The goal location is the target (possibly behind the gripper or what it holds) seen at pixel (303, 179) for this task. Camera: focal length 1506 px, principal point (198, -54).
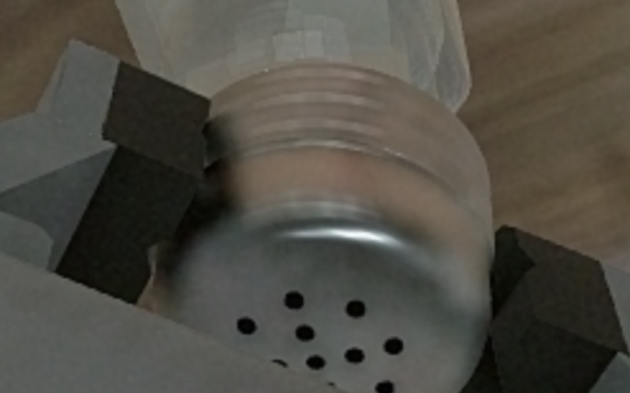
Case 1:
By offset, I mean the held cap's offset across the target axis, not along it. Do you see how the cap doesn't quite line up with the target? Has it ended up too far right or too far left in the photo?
It's ended up too far right.
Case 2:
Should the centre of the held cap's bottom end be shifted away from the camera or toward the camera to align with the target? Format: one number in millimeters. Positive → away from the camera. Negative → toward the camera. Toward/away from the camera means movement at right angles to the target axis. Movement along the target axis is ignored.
-0.4
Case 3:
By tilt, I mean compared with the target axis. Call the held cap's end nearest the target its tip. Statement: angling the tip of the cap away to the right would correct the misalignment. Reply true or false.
false
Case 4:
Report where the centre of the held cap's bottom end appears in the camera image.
(326, 194)
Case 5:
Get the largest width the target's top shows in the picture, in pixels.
295 px
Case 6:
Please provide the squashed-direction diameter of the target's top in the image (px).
227 px
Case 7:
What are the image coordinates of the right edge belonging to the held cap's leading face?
(490, 194)
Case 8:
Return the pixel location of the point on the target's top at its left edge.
(156, 190)
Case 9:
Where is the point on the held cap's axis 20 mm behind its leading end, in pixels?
(317, 341)
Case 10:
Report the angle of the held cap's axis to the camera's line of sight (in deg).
40.9°
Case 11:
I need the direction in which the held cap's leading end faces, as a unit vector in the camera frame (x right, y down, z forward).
[0.11, -0.52, 0.85]
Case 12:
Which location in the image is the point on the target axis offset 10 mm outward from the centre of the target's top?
(308, 247)
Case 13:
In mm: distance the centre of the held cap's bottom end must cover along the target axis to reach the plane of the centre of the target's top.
2.0 mm
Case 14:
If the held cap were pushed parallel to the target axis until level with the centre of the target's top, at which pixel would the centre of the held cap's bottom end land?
(325, 181)
